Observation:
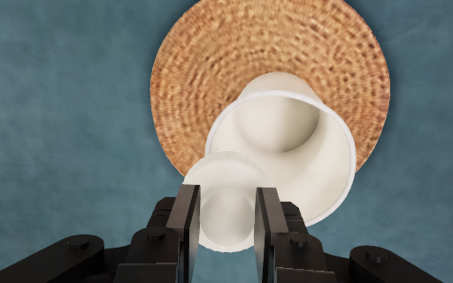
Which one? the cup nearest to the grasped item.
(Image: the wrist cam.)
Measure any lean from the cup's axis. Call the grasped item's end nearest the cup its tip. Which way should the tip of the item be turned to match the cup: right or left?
Right
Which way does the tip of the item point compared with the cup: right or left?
Left
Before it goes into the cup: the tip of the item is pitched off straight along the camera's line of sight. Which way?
Away from the lens
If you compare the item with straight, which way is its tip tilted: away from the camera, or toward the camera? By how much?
Away from the camera, 11 degrees
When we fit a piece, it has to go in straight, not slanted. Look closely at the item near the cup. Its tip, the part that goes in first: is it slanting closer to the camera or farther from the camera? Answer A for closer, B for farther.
B
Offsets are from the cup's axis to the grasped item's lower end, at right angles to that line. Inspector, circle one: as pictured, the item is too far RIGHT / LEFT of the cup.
Left
